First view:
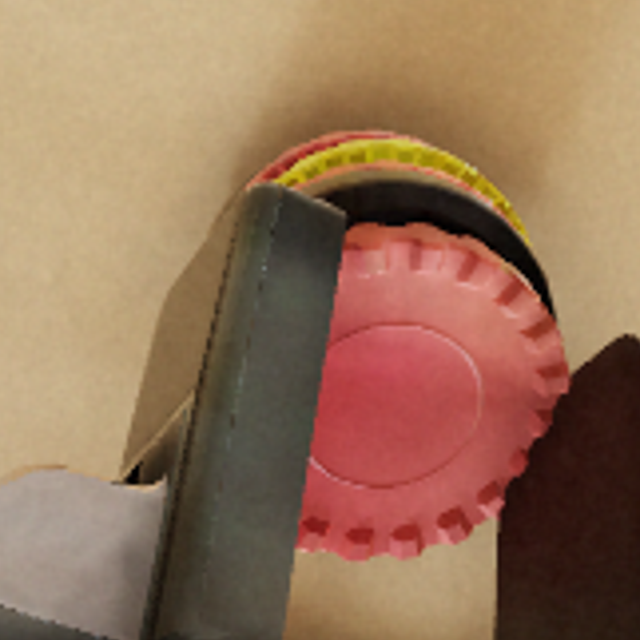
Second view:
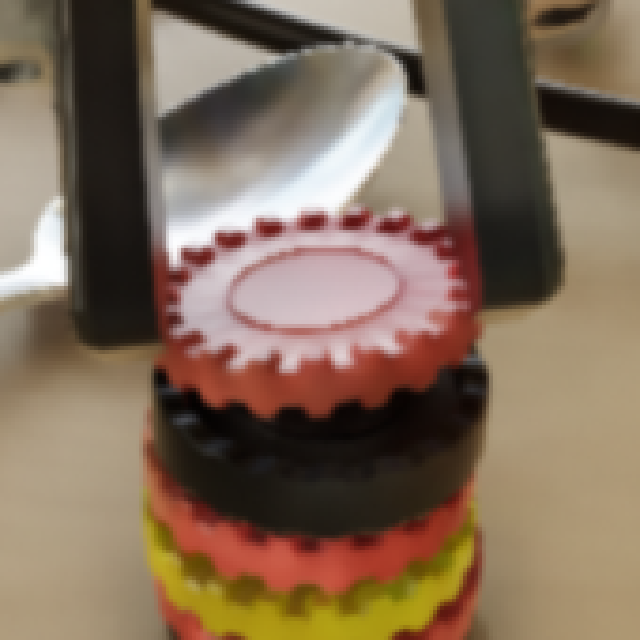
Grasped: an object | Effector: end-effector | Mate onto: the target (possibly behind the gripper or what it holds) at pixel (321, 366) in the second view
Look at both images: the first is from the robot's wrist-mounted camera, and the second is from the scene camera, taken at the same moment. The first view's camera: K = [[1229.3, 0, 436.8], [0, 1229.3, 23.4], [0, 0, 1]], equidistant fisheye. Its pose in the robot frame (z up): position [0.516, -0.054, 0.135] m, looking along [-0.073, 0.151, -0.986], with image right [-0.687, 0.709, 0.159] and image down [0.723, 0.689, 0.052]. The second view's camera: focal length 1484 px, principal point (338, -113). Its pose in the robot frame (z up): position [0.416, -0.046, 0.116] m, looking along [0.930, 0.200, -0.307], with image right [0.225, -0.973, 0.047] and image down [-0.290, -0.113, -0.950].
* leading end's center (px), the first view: (381, 386)
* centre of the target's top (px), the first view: (388, 351)
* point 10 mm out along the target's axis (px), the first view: (402, 388)
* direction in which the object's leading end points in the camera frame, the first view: [-0.21, -0.21, 0.96]
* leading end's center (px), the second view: (318, 326)
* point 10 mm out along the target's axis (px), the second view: (326, 273)
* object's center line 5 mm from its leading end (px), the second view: (313, 277)
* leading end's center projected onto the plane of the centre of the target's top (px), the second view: (316, 349)
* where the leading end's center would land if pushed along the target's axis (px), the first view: (378, 377)

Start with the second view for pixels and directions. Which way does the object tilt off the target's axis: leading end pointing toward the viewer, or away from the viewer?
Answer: toward

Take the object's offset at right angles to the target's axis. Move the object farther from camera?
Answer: No

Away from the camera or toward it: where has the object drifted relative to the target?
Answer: Away from it

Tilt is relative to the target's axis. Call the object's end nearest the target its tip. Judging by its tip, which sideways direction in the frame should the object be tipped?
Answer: Left

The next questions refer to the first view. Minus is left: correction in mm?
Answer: 1.6 mm

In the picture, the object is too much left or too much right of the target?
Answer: Too much left
